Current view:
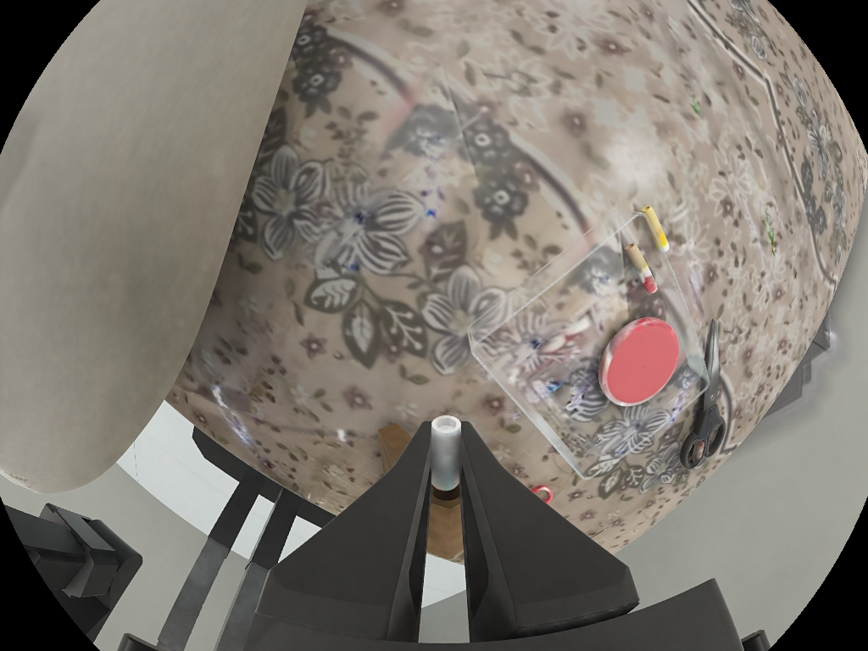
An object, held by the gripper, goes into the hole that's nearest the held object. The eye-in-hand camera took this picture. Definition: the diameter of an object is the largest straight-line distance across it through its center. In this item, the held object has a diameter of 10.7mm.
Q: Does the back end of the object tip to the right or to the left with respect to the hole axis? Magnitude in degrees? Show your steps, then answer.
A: Leading end at [445, 481]
20 mm back along its center line: [446, 442]
If it were straight, that would be at [445, 443]
The difference has a component of 0.3 px to the right
At about 3.0 px/mm, that's 0.3 / 3.0 = 0.1 mm
Its back end leans asin(0.1 / 20) = 0° that way
Final answer: 0°

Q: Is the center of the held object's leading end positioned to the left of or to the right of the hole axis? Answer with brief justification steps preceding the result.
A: Leading end at [445, 481], hole at [446, 488]
Gap along the axis ≈ 6.5 mm
Pushed straight in, it lands at [444, 492]
Its miss has a component of 1.8 px to the left
Scale that way ≈ 2.6 px/mm
Offset = 1.8 / 2.6 = 0.7 mm
Final answer: left

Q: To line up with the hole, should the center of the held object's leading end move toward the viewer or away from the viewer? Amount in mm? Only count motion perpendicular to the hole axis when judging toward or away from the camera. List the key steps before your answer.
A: Leading end at [445, 481], hole at [446, 488]
Gap along the axis ≈ 6.5 mm
Pushed straight in, it lands at [444, 492]
Its miss has a component of 3.8 px toward the viewer
Scale that way ≈ 1.91 px/mm
Offset = 3.8 / 1.91 = 2.0 mm
Final answer: 2.0 mm away
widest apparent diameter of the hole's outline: 32 px
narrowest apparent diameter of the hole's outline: 23 px
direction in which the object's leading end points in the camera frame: [0.01, 0.94, 0.35]
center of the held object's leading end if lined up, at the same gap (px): [447, 478]
